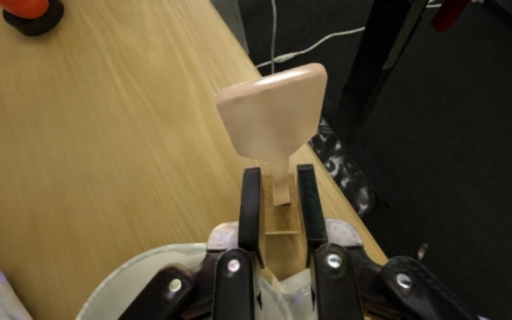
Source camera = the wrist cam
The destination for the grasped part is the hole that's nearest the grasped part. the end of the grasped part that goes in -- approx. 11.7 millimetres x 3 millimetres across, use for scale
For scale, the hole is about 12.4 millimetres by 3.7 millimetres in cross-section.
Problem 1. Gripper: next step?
Twist the grasped part 13° clockwise, as seen from its top. Then guide it straight in.

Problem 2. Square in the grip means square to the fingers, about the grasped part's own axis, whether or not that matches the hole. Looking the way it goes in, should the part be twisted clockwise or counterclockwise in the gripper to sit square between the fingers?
It should be twisted clockwise in the gripper.
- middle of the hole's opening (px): (282, 202)
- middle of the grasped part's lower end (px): (282, 202)
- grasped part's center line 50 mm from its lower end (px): (280, 188)
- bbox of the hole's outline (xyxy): [273, 199, 290, 205]

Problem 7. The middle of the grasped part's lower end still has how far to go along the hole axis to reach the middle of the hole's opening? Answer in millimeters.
Unclear from nearly end-on: about 0 to 11 mm. A look from the side would settle it.
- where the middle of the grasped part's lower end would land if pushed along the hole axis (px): (282, 202)
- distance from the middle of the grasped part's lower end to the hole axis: 0.1 mm
